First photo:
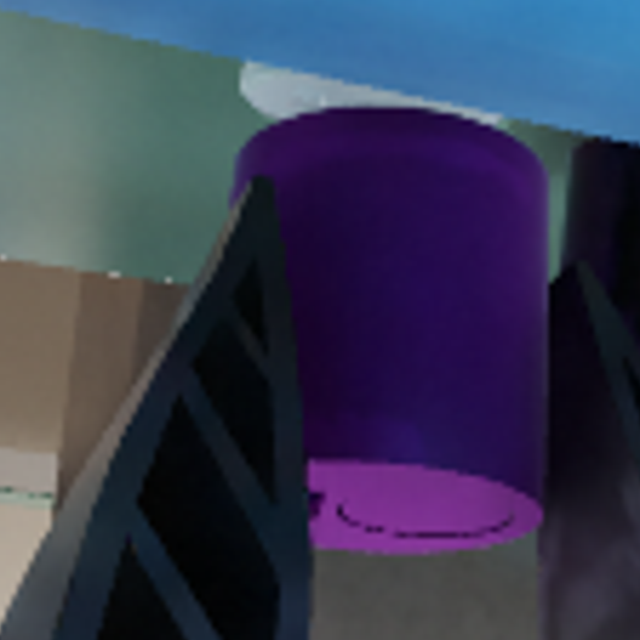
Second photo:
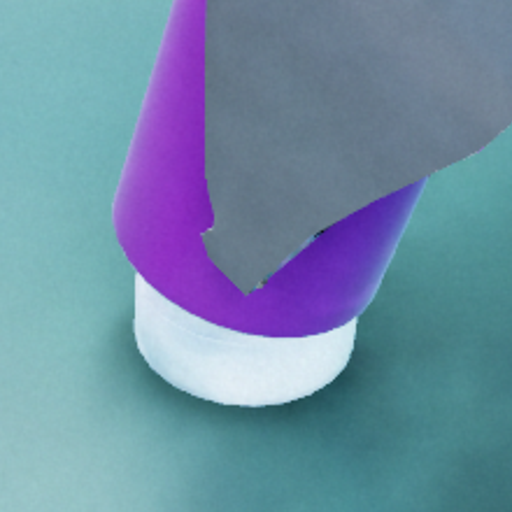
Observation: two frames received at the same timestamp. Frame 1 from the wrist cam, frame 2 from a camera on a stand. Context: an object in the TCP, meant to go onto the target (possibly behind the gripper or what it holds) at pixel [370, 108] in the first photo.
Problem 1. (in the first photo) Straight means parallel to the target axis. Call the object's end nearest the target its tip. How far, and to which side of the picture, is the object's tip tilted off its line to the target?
2° to the left

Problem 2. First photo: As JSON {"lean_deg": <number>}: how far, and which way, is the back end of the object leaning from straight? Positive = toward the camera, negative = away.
{"lean_deg": 13}

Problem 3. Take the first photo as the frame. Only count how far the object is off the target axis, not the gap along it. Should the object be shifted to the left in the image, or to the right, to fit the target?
It should be shifted to the left.
